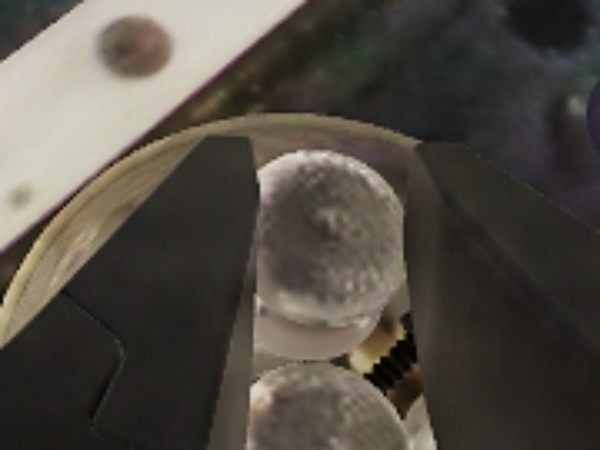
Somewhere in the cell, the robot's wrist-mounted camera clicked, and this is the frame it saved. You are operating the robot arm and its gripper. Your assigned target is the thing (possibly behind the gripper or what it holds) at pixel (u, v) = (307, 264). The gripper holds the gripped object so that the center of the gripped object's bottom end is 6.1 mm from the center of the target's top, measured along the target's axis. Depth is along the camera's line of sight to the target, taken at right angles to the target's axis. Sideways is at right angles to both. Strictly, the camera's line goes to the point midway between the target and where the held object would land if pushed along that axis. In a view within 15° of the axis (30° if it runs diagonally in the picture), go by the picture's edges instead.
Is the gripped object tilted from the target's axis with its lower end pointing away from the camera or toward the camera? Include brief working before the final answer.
Lower end at [319, 238]
10 mm back along its center line: [335, 202]
If it were straight, that would be at [340, 192]
The difference has a component of 11.7 px toward the camera
At about 10.97 px/mm, that's 11.7 / 10.97 = 1.1 mm
Its top leans asin(1.1 / 10) = 6° that way, so its lower end points away from the camera
Answer: away
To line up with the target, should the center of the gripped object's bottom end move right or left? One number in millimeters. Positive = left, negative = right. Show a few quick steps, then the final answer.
Lower end at [319, 238], target at [307, 264]
Gap along the axis ≈ 6.1 mm
Pushed straight on, it lands at [308, 264]
Its miss has a component of 0.5 px right
Scale that way ≈ 11.14 px/mm
Offset = 0.5 / 11.14 = 0.0 mm
Answer: 0.0
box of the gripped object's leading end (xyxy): [230, 154, 408, 329]
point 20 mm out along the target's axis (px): [348, 172]
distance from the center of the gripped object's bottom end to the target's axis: 0.1 mm
